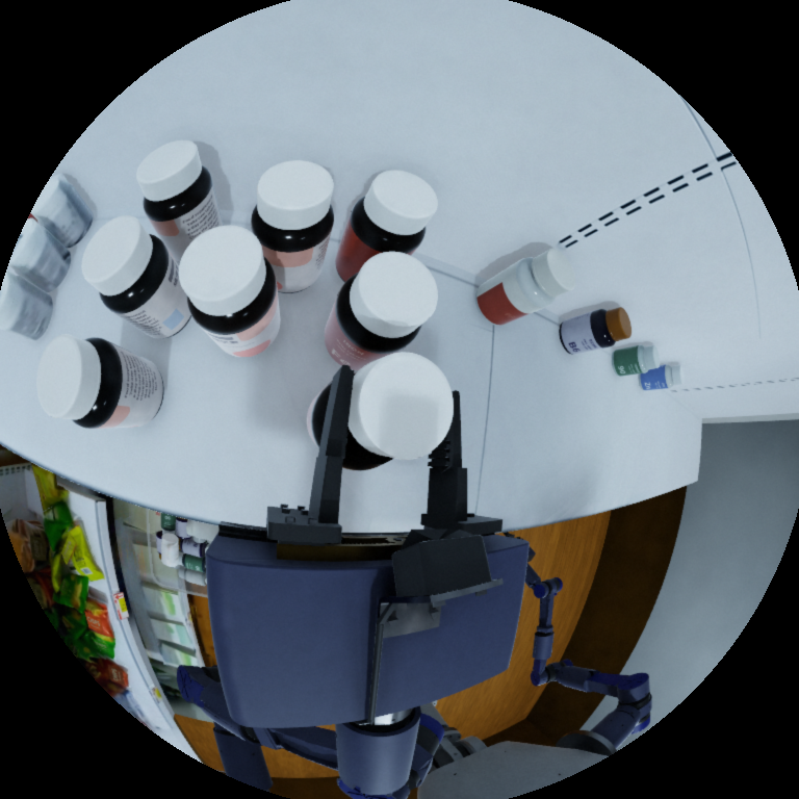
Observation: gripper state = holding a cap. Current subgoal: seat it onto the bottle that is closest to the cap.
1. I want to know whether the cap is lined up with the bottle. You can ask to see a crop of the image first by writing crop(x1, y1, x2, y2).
crop(290, 300, 470, 480)
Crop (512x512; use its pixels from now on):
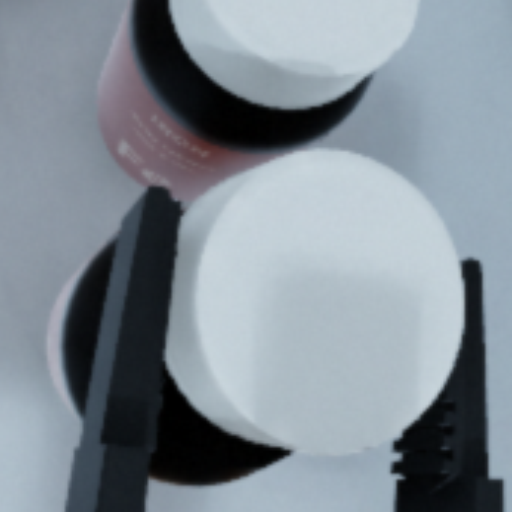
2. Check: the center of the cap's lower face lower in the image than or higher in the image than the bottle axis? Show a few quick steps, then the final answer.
Leading end at (289, 305), bottle at (241, 350)
Gap along the axis ≈ 3.7 mm
Pushed straight on, it lands at (283, 306)
Its miss has a component of 42.3 px toward the top of the picture
Scale that way ≈ 5.77 px/mm
Offset = 42.3 / 5.77 = 7.3 mm
Answer: higher
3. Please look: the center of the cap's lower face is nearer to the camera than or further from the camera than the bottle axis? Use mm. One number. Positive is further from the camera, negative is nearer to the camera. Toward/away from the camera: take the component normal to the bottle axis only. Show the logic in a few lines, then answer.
Leading end at (289, 305), bottle at (241, 350)
Gap along the axis ≈ 3.7 mm
Pushed straight on, it lands at (283, 306)
Its miss has a component of 43.6 px further from the camera
Scale that way ≈ 5.51 px/mm
Offset = 43.6 / 5.51 = 7.9 mm
Answer: +7.9
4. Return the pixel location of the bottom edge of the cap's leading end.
(295, 445)
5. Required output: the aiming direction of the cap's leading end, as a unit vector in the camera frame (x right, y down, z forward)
[-0.44, 0.06, 0.90]
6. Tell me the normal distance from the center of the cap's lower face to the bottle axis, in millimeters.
10.8 mm
